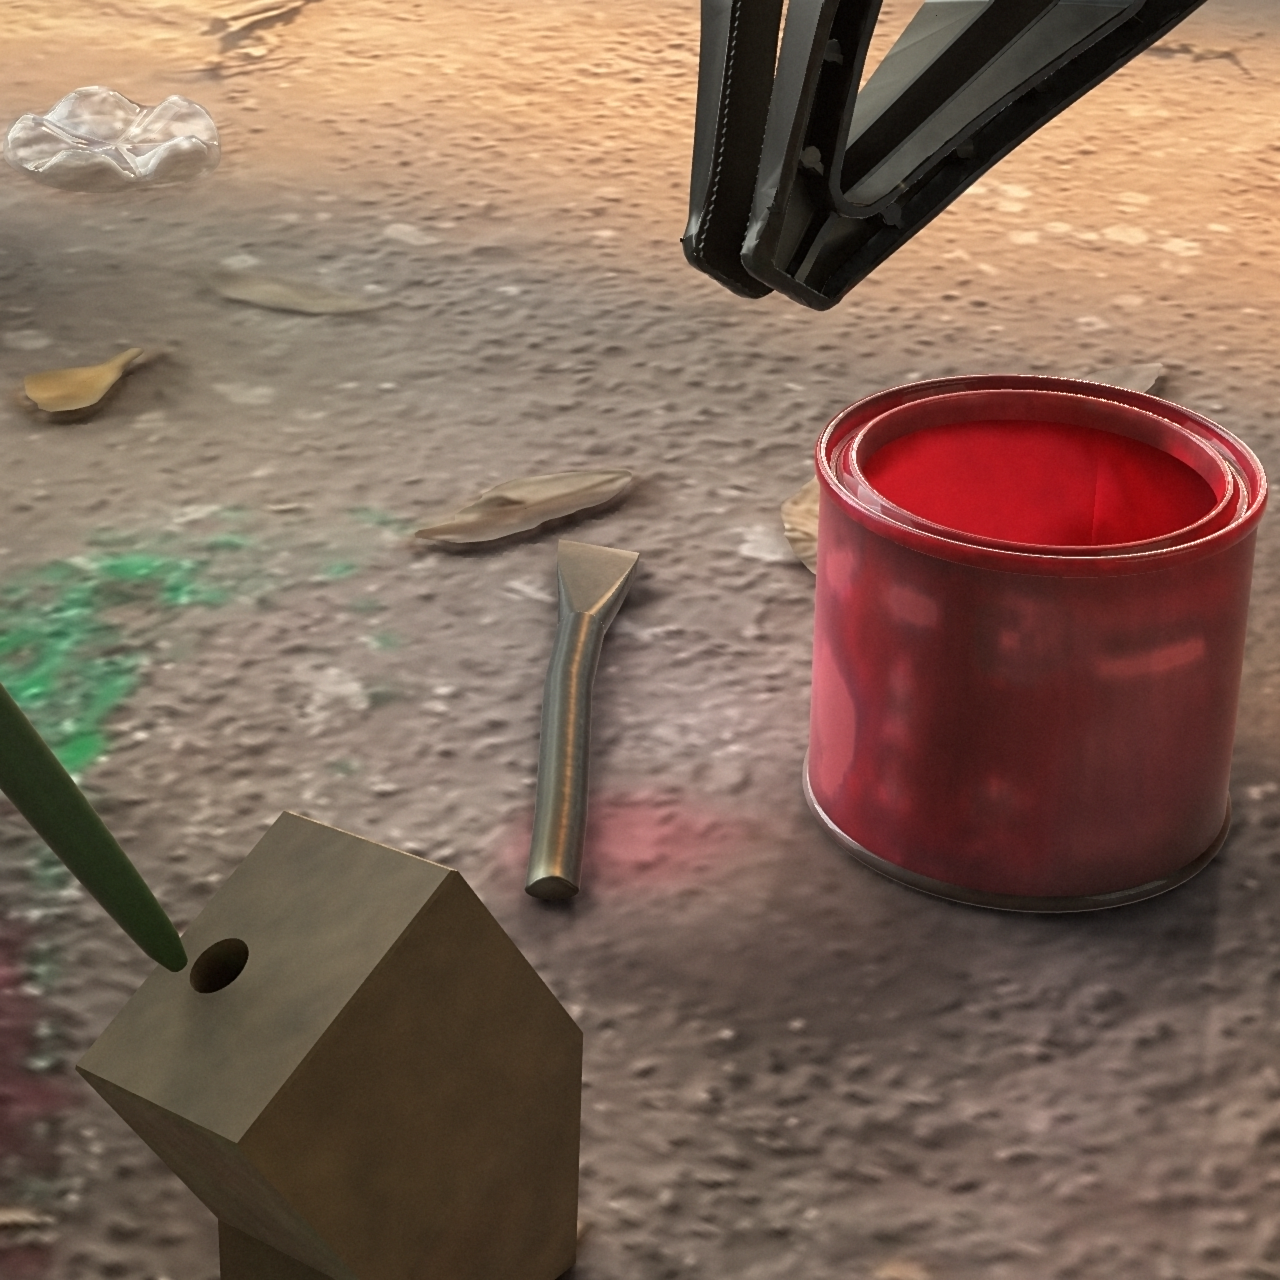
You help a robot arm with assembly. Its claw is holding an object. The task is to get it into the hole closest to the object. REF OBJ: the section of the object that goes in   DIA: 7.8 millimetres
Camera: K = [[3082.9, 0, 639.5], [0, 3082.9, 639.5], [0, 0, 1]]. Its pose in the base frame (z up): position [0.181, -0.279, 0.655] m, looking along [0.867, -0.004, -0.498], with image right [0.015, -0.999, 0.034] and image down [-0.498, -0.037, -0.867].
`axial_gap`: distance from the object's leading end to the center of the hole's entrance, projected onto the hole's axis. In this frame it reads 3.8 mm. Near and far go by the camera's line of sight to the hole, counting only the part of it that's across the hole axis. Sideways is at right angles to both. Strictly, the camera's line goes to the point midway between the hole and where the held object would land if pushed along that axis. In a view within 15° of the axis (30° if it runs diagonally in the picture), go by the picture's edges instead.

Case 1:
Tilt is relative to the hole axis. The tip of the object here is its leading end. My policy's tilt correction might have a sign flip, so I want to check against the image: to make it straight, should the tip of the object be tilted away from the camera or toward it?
The tip should be tilted toward the camera.

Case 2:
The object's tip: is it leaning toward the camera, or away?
away

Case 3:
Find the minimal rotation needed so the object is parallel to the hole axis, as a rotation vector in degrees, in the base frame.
[-5, 3, -3]

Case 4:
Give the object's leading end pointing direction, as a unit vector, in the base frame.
[0.26, -0.38, -0.89]

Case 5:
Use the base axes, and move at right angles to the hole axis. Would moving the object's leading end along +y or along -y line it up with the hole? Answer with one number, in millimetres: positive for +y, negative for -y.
-4

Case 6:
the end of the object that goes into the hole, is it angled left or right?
left

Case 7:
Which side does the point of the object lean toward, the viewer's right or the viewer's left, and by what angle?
The viewer's left, 2.7°

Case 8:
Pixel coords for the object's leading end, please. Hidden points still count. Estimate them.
(178, 963)

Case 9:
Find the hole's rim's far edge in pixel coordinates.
(205, 950)

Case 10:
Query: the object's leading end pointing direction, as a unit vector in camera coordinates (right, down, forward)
[0.35, 0.65, 0.67]

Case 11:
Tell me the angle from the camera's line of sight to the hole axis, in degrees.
52.5 degrees

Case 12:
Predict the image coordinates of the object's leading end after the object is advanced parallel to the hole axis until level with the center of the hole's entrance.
(192, 979)

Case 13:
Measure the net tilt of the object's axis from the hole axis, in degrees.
6.3 degrees
